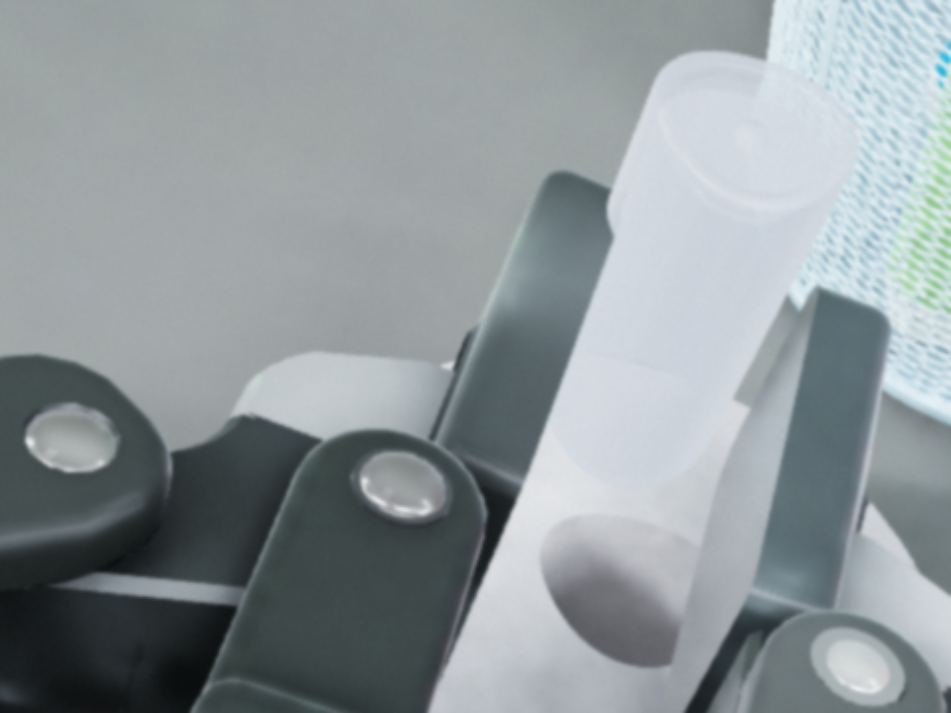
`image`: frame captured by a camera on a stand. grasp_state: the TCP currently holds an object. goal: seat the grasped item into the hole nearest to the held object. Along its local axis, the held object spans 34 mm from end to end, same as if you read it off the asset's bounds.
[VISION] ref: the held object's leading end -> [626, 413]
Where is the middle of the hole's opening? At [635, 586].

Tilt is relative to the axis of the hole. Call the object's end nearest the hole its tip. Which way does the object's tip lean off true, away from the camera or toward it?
Away

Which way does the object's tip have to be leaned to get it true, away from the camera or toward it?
Toward

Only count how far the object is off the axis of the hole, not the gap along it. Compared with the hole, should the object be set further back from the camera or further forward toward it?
Further forward
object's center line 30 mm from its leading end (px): [738, 166]
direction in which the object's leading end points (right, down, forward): [-0.29, 0.57, 0.77]
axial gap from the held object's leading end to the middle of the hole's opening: 16 mm
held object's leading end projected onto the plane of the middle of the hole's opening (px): [570, 541]
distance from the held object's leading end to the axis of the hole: 7 mm
